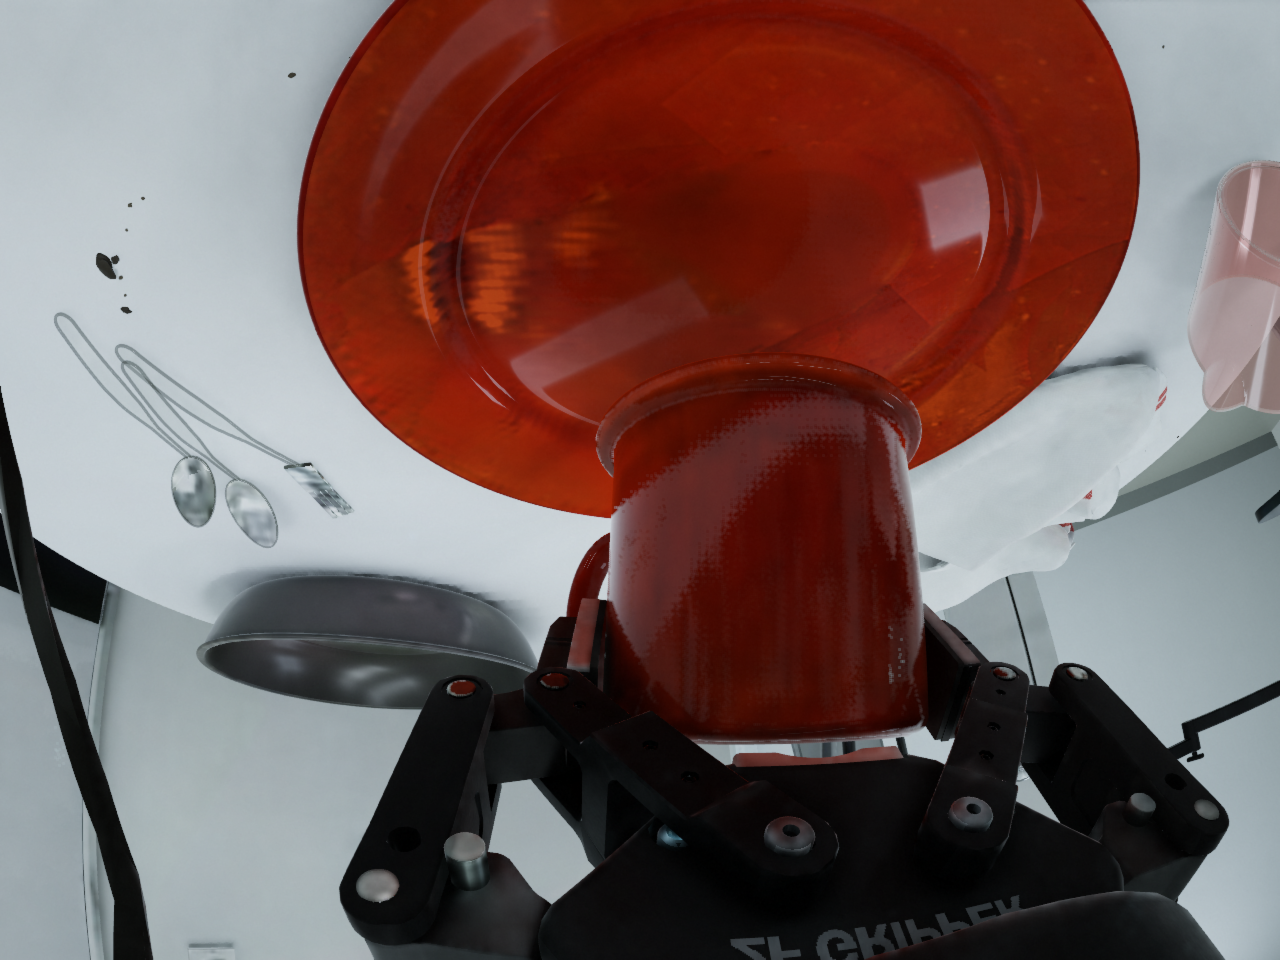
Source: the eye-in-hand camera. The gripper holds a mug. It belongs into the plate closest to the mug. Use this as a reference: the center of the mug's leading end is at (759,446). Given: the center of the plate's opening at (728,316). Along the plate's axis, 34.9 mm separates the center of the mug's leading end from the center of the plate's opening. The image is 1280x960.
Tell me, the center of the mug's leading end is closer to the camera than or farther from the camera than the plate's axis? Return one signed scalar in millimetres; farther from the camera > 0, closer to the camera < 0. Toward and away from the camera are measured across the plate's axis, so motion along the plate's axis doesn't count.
17.4
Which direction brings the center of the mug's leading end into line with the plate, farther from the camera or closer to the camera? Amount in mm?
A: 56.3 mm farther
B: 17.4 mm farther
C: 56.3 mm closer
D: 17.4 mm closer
D
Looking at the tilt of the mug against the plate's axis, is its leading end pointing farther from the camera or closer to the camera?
closer
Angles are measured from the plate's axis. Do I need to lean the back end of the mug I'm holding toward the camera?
Yes.
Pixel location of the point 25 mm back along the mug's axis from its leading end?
(762,529)
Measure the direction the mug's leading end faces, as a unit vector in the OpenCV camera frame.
[0.04, -0.91, 0.41]
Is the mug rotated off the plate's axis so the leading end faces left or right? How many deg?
9° right
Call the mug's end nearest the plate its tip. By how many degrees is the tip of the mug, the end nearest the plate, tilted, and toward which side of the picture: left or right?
9° to the right
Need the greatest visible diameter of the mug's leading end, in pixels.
324
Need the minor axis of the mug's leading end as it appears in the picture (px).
158
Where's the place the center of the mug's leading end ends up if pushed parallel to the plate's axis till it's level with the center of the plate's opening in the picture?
(736,353)
